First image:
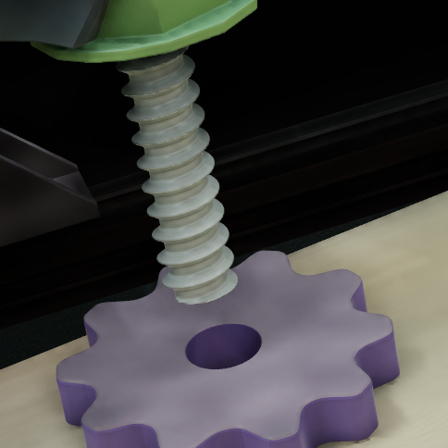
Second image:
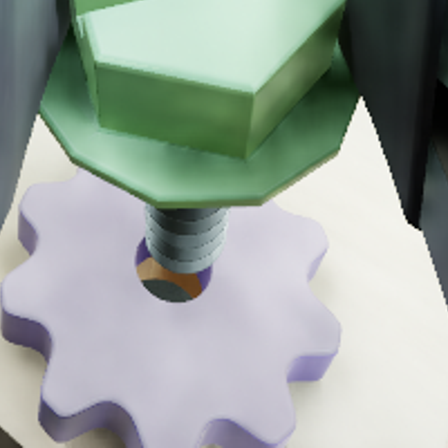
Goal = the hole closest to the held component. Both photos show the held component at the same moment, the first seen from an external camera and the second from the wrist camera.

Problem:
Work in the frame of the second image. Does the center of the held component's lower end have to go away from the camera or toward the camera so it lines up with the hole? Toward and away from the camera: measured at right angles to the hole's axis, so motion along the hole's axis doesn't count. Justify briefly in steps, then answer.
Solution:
The second image: lower end at [181, 236], hole at [173, 262]
The first image: lower end at [205, 290], hole at [223, 345]
Let g be the gap along the axis, d the offset away from the second image's camera, and s the offset to the right in the second image
s ≈ 0.1 mm
In the second image it looks 3.6 mm out along the axis: 0.5 g + 0.87 d = 3.6
In the first image it looks 8.9 mm out along the axis: 0.82 g - 0.47 d - 0.33 s = 8.9
Solving: g = 10.0 mm, d = -1.6 mm
Answer: away
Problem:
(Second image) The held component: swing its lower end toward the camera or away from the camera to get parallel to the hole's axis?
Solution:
toward
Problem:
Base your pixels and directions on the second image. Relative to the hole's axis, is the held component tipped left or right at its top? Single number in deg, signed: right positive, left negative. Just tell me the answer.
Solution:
-6
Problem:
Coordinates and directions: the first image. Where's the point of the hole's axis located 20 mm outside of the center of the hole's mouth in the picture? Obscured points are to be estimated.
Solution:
[202, 240]
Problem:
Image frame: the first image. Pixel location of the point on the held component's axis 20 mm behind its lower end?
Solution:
[181, 172]
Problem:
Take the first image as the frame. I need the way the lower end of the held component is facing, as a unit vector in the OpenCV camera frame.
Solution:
[0.17, 0.91, 0.38]
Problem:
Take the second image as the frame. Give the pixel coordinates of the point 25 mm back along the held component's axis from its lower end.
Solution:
[186, 148]
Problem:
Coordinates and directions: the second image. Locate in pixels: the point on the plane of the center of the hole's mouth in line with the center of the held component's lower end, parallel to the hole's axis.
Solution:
[171, 272]
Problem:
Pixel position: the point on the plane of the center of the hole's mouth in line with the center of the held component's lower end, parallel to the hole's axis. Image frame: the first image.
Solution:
[216, 342]
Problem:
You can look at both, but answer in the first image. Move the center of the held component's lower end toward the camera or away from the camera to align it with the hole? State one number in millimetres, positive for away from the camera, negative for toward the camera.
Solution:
-1.3
